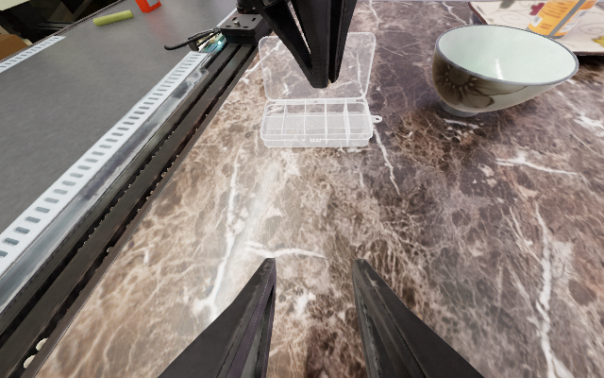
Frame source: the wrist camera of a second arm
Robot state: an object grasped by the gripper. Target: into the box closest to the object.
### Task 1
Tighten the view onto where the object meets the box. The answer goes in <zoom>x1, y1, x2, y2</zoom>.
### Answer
<zoom>280, 60, 380, 160</zoom>
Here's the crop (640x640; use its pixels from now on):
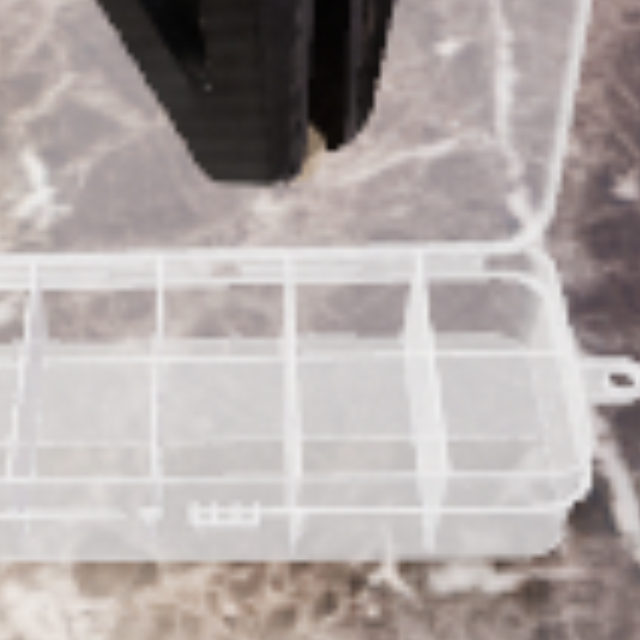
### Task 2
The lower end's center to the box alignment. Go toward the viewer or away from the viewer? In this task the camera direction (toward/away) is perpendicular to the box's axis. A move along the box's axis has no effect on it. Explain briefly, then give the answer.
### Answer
Lower end at [278, 169], box at [225, 416]
Gap along the axis ≈ 48.4 mm
Pushed straight in, it lands at [264, 444]
Its miss has a component of 27.4 px toward the viewer
Scale that way ≈ 3.98 px/mm
Offset = 27.4 / 3.98 = 6.9 mm
Answer: away
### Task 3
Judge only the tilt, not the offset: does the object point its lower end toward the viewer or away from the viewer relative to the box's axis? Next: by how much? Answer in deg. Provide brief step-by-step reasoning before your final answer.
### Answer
If it were straight, the object would be seen about 59° from end-on
It's seen about 59° from end-on
Its back end leans 59 - 59 = 0°
Answer: 0°
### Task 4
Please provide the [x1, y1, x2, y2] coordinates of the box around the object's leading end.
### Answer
[235, 144, 322, 195]
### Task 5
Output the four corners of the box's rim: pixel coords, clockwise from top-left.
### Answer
[159, 360], [291, 358], [297, 476], [154, 478]
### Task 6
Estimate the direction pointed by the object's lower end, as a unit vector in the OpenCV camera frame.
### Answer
[0.05, 0.49, 0.87]
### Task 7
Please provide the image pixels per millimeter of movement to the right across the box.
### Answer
5.7
